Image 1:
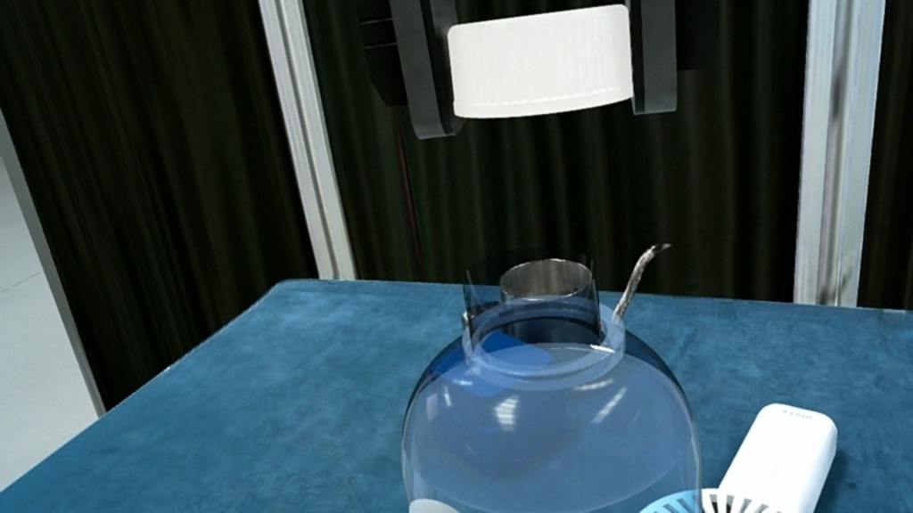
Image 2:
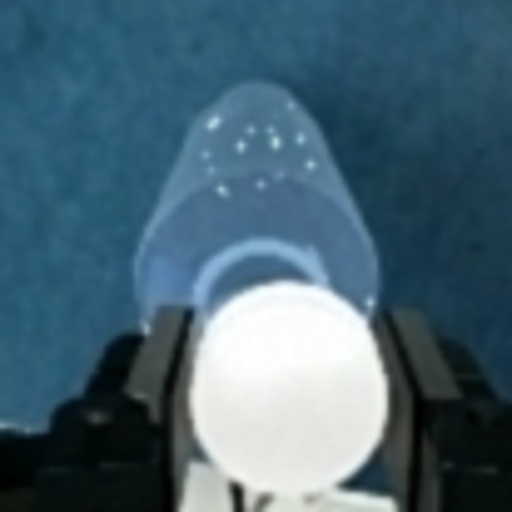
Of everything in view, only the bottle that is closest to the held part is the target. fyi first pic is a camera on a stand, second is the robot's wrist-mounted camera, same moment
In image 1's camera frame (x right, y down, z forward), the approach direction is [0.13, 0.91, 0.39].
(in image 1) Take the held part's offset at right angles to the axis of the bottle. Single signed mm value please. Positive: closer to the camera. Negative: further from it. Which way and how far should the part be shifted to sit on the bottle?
4.4

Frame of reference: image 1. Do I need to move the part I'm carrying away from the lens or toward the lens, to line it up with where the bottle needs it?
I need to move it toward the lens.

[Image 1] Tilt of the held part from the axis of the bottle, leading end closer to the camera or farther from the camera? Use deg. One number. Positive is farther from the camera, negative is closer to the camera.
-6

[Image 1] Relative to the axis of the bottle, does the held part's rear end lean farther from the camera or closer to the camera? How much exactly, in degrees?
6° farther

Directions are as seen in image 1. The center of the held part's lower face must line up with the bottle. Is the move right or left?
Left

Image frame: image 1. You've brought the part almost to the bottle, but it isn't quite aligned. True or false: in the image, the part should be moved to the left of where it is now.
True
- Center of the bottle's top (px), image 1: [542, 330]
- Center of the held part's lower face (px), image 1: [543, 103]
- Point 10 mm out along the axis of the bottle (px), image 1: [537, 284]
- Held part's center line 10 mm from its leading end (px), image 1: [538, 44]
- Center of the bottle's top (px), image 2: [263, 310]
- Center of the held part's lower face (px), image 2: [287, 373]
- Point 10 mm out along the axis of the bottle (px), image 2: [263, 326]
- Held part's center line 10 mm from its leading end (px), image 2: [288, 393]
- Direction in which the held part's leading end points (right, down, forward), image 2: [-0.02, -0.09, 1.00]
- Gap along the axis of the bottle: 43.4 mm
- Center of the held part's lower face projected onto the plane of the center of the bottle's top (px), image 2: [280, 289]
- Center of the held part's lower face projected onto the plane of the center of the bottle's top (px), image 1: [562, 318]

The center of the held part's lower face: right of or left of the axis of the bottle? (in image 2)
Right

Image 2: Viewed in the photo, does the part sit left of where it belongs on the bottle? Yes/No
No

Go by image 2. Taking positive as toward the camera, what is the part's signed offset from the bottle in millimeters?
+4.5 mm

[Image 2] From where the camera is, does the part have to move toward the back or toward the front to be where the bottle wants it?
back
